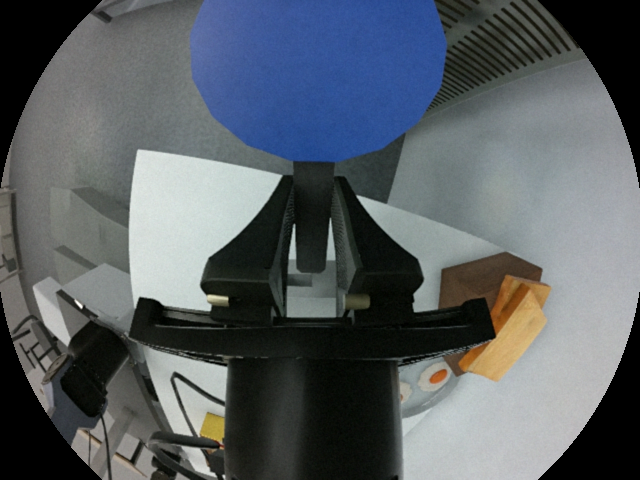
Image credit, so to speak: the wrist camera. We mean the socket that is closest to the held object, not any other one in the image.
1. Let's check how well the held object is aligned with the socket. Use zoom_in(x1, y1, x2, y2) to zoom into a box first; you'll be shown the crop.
zoom_in(250, 190, 390, 330)
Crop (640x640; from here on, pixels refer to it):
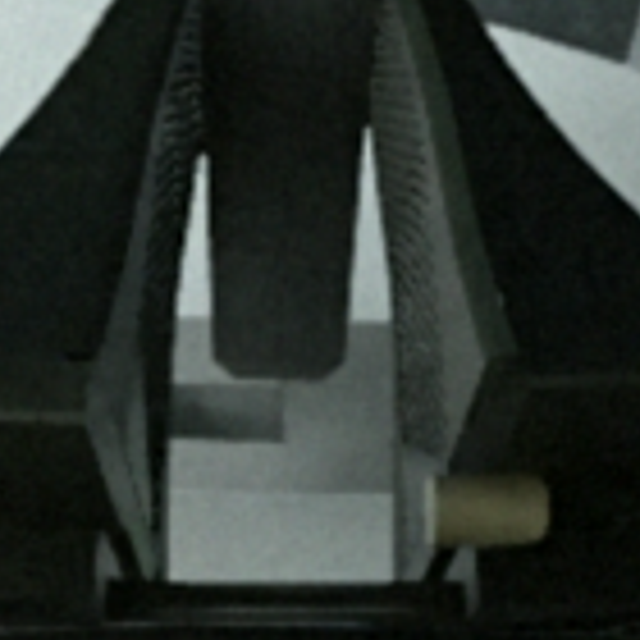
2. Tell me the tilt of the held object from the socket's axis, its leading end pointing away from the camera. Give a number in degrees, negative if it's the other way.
-4
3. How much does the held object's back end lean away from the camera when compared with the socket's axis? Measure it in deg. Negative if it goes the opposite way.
4
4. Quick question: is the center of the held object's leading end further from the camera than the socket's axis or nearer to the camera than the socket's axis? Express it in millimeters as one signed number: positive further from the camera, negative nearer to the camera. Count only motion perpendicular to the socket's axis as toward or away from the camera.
-2.1
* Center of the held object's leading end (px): [278, 369]
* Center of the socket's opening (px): [227, 412]
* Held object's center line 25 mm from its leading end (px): [281, 253]
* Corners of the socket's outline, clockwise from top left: [167, 381], [288, 385], [289, 443], [162, 439]
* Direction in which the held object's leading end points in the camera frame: [-0.04, 0.75, 0.66]
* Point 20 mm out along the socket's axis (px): [226, 338]
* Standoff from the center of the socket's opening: 15.0 mm
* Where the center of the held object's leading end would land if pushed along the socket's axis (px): [275, 423]
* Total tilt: 4°
